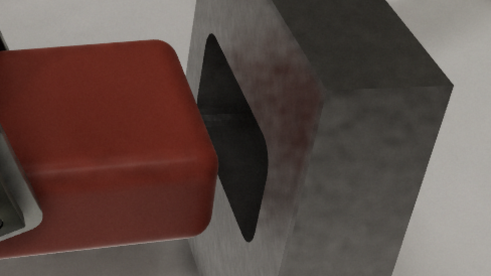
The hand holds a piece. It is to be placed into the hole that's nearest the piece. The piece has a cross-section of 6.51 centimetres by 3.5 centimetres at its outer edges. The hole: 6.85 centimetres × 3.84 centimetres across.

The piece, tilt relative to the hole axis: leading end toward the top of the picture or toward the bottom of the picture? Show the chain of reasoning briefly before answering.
Leading end at [194, 131]
50 mm back along its center line: [35, 146]
If it were straight, that would be at [35, 139]
The difference has a component of 7.5 px toward the bottom of the picture
At about 3.29 px/mm, that's 7.5 / 3.29 = 2.3 mm
Its back end leans asin(2.3 / 50) = 3° that way, so its leading end points toward the top of the picture
So: Up
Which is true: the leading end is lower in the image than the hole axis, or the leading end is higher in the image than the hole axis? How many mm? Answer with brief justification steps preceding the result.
Leading end at [194, 131], hole at [228, 132]
Gap along the axis ≈ 10.1 mm
Pushed straight in, it lands at [224, 130]
Its miss has a component of 2.3 px toward the top of the picture
Scale that way ≈ 3.19 px/mm
Offset = 2.3 / 3.19 = 0.7 mm
So: Higher, 0.7 mm
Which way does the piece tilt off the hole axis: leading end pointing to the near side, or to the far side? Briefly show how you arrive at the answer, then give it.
If it were straight, the piece would be seen about 75° from end-on
It's seen about 76° from end-on
Its back end leans 76 - 75 = 1° to the far side, so its leading end points to the near side
So: Near side
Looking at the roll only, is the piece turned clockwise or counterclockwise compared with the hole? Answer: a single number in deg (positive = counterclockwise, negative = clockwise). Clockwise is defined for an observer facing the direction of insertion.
-3
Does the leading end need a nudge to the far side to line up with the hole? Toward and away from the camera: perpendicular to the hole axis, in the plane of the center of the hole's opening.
No
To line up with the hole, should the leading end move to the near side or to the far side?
Near side
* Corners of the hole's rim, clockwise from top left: [208, 23], [272, 152], [250, 254], [194, 117]
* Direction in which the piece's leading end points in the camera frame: [0.98, -0.08, 0.17]
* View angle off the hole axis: 73°
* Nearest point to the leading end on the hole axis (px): [197, 134]
